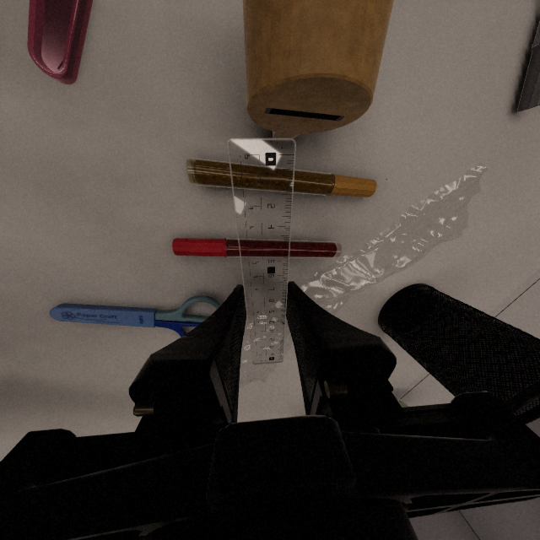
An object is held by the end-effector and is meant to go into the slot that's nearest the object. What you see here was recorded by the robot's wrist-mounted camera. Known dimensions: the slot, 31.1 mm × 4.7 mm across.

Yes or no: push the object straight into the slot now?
No. Tilt the object's tail end 5° toward the camera, pivoting on its leading end. Turn it 7° clockwise, as seen from its tail end. Shift the object 18 mm right and 11 mm away from the camera. Then push it straight in.
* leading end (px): (261, 138)
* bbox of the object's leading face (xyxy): [227, 137, 295, 138]
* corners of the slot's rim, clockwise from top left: (271, 108), (341, 116), (335, 120), (269, 113)
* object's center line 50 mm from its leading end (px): (264, 252)
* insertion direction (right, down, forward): [0.01, -0.90, -0.43]
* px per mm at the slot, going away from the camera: 1.1
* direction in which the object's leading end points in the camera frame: [-0.01, -0.86, -0.51]
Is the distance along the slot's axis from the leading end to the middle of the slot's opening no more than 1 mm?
no
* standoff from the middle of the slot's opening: 11 mm
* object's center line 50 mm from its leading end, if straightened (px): (262, 255)
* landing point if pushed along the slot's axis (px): (261, 102)
